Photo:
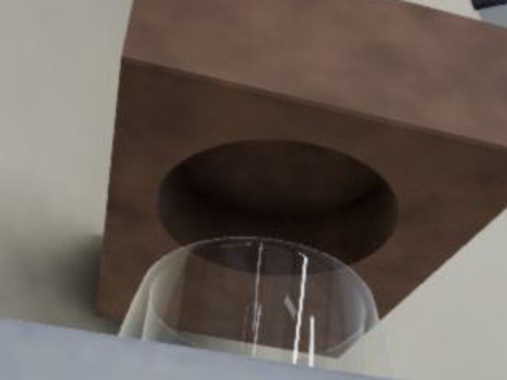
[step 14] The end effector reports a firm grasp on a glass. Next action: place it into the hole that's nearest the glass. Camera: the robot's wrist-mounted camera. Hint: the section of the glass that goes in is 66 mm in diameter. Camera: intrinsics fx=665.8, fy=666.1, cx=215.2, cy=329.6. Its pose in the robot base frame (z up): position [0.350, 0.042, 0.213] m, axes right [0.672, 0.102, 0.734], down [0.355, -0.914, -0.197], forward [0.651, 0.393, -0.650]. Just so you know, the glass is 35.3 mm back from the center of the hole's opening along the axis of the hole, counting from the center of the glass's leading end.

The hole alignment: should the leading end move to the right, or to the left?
Right

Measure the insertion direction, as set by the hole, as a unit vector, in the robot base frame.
[0.00, 1.00, 0.00]

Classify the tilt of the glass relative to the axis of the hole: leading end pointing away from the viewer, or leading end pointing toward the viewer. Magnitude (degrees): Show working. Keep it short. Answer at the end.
Leading end at (256, 307)
10 mm back along its center line: (252, 342)
If it were straight, that would be at (252, 344)
The difference has a component of 1.7 px toward the viewer
At about 1.56 px/mm, that's 1.7 / 1.56 = 1.1 mm
Its tail end leans asin(1.1 / 10) = 6° that way, so its leading end points away from the viewer
Answer: 6 deg away

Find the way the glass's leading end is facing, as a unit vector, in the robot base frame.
[0.09, 0.99, -0.06]

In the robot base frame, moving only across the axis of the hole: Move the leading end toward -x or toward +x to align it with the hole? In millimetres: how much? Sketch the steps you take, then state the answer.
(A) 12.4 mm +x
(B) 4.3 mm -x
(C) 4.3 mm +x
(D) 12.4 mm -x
Move to the right ≈ 3.0 mm, along [0.65, 0.00, 0.76]
Move away from the viewer ≈ 13.8 mm, along [0.76, 0.00, -0.65]
x: 3.0 × 0.65 + 13.8 × 0.76 = 12.4 mm
Answer: A

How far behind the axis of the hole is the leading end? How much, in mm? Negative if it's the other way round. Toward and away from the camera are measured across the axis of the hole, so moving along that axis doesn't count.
-13.8

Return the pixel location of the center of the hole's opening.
(274, 218)

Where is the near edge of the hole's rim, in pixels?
(282, 139)

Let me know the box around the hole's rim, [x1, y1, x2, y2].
[156, 139, 398, 275]

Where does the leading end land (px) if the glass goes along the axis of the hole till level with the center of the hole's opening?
(266, 189)
